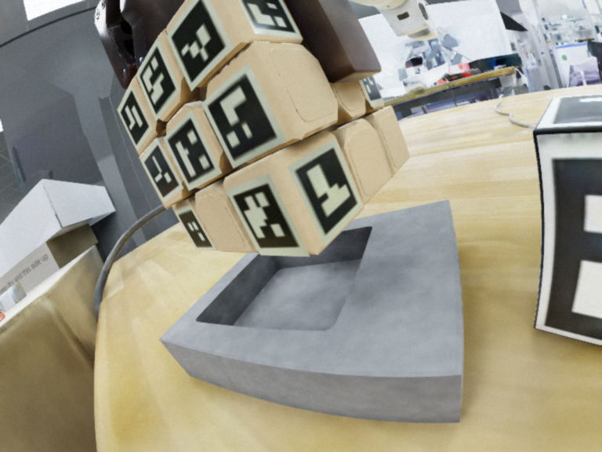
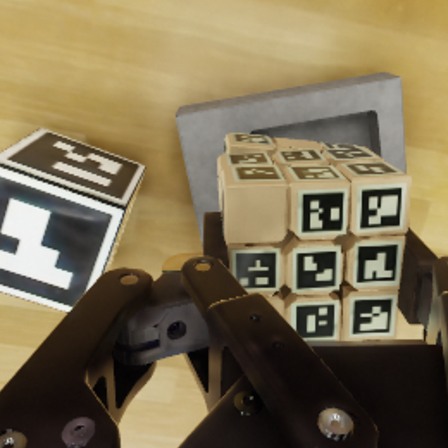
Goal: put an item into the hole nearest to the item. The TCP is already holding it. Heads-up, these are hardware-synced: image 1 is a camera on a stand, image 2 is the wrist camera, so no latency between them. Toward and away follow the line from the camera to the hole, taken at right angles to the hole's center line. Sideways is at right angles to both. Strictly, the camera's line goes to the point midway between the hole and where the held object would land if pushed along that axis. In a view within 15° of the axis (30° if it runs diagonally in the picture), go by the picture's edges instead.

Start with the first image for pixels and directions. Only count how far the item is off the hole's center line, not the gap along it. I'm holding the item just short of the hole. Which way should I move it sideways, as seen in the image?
Left.
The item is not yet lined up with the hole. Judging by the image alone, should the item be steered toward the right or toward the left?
Toward the left
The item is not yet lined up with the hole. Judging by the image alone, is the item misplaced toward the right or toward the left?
Toward the right
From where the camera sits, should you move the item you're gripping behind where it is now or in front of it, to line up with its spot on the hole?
Behind
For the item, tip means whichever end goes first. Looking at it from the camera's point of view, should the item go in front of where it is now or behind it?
behind
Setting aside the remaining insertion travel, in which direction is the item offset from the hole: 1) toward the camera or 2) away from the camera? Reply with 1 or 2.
1
